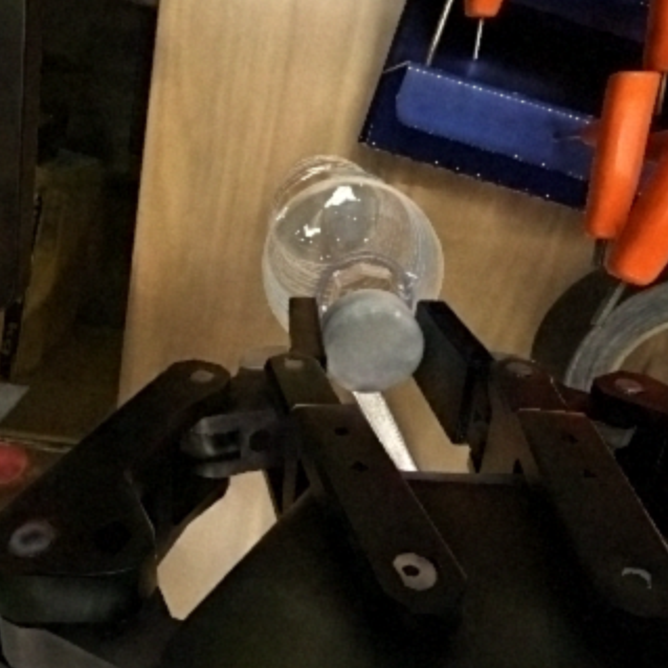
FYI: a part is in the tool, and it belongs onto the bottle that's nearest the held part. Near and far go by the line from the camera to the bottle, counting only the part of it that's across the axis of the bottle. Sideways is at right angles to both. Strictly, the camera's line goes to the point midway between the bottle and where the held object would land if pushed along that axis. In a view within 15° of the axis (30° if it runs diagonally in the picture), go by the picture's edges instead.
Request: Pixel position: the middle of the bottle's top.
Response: x=367, y=306
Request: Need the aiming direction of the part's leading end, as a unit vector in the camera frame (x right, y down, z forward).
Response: [0.02, -0.50, 0.87]
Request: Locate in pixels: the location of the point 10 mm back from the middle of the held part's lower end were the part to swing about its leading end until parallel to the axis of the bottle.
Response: x=369, y=346
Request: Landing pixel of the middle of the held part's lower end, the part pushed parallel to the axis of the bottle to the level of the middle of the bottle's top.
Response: x=360, y=317
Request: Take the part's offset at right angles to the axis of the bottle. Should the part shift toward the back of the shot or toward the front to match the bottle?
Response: Toward the front
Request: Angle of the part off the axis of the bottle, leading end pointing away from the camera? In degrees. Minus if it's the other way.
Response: -11
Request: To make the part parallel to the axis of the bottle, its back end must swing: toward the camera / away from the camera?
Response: Toward
